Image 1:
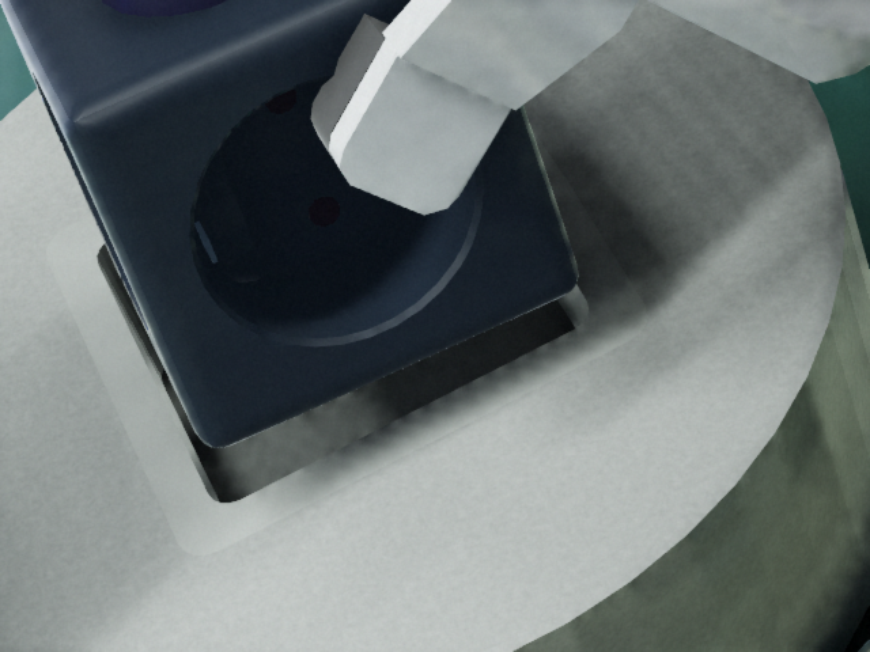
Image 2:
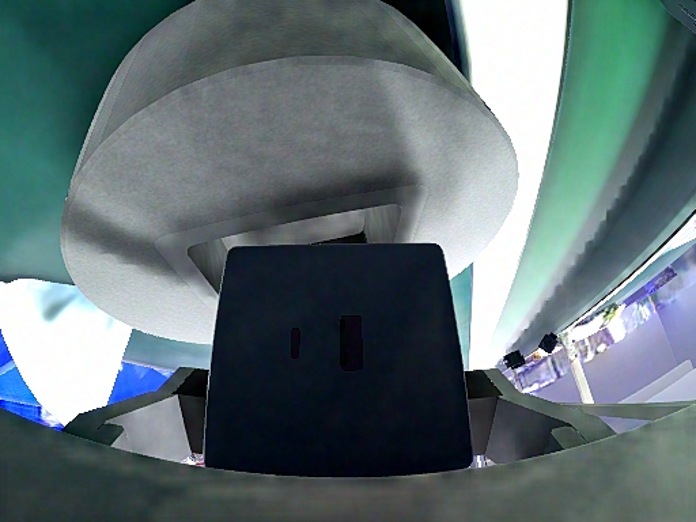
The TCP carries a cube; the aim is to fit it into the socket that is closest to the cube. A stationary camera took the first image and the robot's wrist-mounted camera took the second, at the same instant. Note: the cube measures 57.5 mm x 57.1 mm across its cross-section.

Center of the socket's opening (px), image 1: [335, 281]
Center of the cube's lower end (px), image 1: [345, 286]
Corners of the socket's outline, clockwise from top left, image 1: [90, 248], [443, 71], [599, 316], [216, 511]
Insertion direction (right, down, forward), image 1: [0.27, 0.63, 0.73]
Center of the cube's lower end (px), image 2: [336, 288]
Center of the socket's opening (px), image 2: [303, 274]
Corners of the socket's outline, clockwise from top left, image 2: [181, 246], [404, 201], [381, 290], [239, 321]
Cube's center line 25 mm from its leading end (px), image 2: [337, 363]
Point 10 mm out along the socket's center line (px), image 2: [309, 301]
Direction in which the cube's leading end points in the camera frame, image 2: [-0.03, -0.85, 0.52]
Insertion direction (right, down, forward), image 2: [-0.24, -0.86, 0.45]
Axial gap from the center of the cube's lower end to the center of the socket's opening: 7.5 mm
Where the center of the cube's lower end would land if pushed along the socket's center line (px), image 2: [330, 267]
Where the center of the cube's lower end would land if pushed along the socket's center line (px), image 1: [360, 319]

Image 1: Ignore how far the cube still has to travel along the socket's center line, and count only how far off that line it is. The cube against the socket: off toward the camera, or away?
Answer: toward the camera

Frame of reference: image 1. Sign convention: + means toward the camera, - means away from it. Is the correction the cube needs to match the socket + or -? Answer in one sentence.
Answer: The correction is -.

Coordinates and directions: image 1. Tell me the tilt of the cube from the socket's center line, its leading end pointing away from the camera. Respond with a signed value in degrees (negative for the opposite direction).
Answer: -13

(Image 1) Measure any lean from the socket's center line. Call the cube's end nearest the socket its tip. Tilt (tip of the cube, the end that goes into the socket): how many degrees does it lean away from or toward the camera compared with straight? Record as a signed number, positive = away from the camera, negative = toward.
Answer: -13°

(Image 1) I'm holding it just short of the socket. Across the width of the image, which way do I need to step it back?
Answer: To the left.

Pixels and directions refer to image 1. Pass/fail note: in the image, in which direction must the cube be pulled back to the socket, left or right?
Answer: Left
